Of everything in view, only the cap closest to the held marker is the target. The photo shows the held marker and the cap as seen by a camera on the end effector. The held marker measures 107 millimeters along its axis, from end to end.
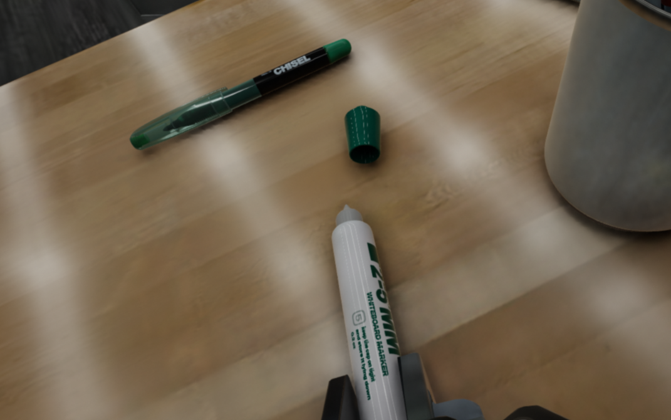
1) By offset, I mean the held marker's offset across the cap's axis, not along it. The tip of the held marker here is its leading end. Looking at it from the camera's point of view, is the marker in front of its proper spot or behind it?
behind
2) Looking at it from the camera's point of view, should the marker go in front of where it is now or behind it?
front
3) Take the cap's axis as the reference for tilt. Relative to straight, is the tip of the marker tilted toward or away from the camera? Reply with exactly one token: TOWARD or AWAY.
AWAY
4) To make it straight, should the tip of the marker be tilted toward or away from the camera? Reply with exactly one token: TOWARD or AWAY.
TOWARD
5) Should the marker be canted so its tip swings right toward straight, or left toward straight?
Right
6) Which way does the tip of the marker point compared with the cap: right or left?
Left
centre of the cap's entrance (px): (364, 154)
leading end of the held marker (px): (346, 205)
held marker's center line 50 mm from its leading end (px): (365, 303)
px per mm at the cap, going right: 2.1
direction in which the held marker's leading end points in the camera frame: [-0.20, -0.79, 0.59]
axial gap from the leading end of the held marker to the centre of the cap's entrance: 26 mm
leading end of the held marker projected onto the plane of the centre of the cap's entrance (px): (344, 158)
